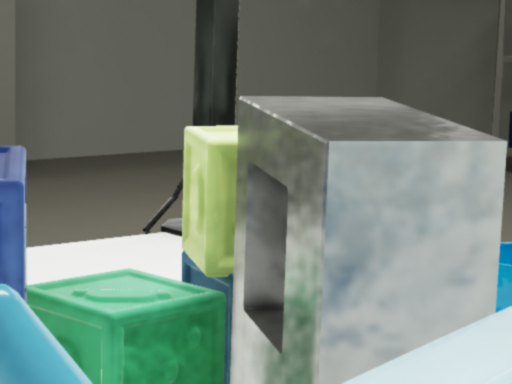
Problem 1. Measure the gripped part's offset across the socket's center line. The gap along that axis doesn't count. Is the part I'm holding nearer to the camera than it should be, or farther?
It's nearer than it should be.
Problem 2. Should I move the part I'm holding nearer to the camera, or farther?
I should move it farther.
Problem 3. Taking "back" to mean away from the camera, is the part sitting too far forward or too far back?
too far forward
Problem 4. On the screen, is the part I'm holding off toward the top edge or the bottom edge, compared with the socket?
top
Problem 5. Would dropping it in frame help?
Yes
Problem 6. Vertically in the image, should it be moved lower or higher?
Lower
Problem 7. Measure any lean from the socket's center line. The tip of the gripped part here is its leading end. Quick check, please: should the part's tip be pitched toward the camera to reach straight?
No
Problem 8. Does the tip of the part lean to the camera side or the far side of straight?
It leans to the camera side, by 4.5°.
